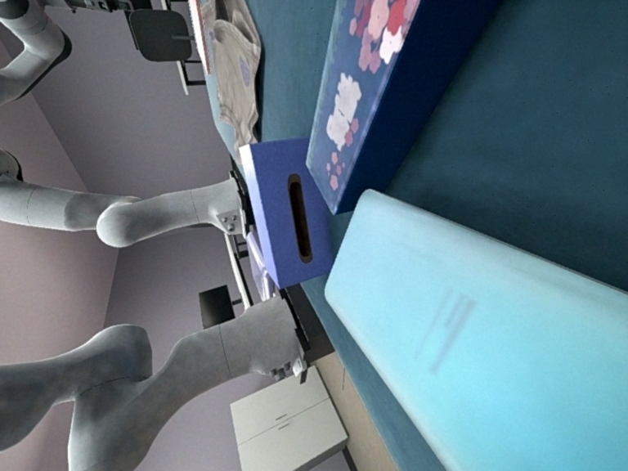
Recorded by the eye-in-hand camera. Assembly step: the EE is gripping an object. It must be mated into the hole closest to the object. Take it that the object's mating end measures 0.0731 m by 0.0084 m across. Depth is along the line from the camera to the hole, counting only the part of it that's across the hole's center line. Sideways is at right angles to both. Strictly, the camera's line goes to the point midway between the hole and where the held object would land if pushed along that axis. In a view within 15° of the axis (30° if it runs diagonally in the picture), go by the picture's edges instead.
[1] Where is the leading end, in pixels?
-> (344, 244)

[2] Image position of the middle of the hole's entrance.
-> (300, 221)

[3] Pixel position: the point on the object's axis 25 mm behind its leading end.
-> (367, 264)

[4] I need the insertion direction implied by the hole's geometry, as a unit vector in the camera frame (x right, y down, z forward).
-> [-0.40, -0.25, 0.88]

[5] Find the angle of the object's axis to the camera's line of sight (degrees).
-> 39

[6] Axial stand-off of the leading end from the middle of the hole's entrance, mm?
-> 102 mm

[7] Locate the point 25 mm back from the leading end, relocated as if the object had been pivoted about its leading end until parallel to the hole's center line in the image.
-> (368, 258)

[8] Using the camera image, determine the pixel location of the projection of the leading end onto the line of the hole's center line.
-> (357, 253)

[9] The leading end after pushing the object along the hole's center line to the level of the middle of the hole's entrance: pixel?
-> (290, 215)

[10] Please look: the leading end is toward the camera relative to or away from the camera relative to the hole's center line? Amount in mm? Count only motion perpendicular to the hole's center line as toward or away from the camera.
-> 12 mm toward

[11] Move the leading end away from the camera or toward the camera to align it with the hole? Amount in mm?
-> 12 mm away

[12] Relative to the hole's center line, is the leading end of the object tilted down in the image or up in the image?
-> up

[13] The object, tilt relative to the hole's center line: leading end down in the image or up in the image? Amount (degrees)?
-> 7 deg up

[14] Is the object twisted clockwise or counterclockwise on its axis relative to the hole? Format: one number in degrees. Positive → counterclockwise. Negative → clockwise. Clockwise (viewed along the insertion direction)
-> -25

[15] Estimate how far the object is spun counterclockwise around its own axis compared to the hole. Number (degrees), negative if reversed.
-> -25

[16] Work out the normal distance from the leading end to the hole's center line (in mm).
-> 12
